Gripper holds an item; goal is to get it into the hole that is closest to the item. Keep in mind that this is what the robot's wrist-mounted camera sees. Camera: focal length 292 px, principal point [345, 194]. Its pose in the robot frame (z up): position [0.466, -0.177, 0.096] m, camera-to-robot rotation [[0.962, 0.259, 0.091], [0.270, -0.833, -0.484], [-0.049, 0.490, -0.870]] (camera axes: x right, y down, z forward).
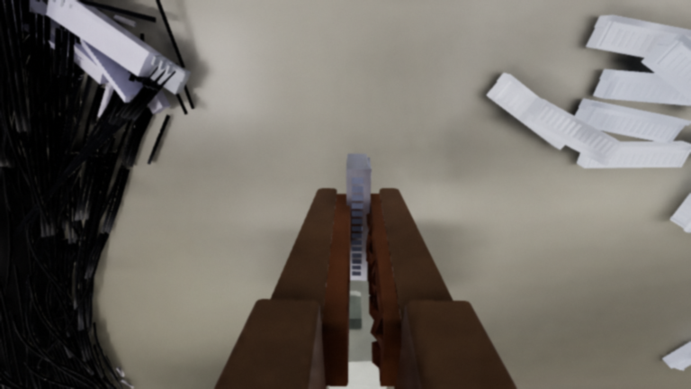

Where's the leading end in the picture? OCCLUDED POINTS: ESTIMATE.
[357, 269]
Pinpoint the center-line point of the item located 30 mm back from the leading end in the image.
[358, 165]
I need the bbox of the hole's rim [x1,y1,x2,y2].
[330, 290, 361, 330]
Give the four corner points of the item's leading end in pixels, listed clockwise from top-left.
[348, 258], [366, 258], [367, 281], [347, 280]
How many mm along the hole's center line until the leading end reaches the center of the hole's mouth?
17 mm
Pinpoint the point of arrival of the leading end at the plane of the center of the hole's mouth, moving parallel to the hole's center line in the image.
[363, 302]
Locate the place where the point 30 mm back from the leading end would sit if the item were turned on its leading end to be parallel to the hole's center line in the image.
[338, 179]
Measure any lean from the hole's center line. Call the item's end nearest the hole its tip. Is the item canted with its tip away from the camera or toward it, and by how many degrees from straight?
Tip toward the camera, 7.1°
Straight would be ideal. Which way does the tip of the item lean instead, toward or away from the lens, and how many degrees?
Toward the lens, 7.1°
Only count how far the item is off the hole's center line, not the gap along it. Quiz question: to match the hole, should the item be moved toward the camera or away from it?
Toward it
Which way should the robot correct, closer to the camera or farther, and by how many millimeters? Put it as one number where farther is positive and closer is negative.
-1 mm
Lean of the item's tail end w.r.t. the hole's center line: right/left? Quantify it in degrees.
right, 9.0°
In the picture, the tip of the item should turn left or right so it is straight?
right
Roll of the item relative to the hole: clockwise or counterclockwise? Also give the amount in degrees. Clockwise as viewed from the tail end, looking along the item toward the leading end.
clockwise, 0.1°
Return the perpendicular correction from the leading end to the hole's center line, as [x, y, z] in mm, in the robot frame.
[-4.6, -2.5, 2.0]
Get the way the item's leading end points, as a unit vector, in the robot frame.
[0.28, -0.96, -0.07]
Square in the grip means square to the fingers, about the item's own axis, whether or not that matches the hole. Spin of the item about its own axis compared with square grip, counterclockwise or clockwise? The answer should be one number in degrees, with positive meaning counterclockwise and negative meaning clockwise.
-0.6
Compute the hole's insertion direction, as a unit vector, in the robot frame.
[0.39, -0.89, -0.23]
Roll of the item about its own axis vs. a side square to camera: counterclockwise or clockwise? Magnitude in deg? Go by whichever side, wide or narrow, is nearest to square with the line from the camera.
counterclockwise, 0.5°
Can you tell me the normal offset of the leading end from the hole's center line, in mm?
6 mm
